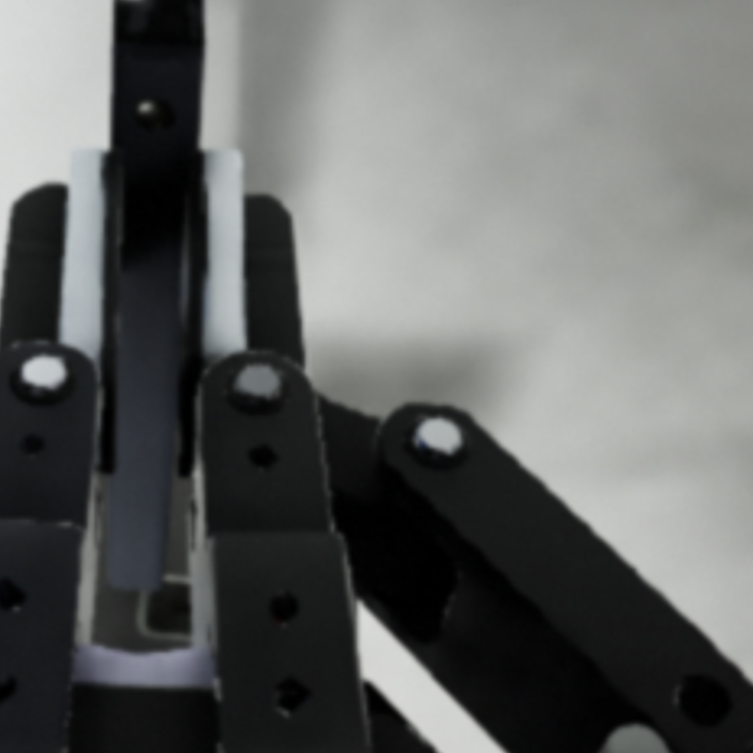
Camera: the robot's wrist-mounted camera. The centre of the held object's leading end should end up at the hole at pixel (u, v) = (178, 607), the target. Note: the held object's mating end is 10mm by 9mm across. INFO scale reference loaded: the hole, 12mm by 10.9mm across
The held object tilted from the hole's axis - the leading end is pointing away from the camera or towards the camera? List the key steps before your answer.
If it were straight, the held object would be seen about 31° from end-on
It's seen about 35° from end-on
Its back end leans 35 - 31 = 4° away from the camera, so its leading end points towards the camera
So: towards
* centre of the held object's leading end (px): [136, 572]
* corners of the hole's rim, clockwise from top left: [148, 579], [213, 585], [209, 636], [143, 631]
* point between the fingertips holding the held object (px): [151, 205]
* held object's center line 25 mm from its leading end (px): [140, 484]
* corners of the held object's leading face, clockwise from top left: [111, 550], [166, 554], [162, 594], [106, 589]
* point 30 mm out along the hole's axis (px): [188, 518]
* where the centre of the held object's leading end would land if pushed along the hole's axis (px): [135, 598]
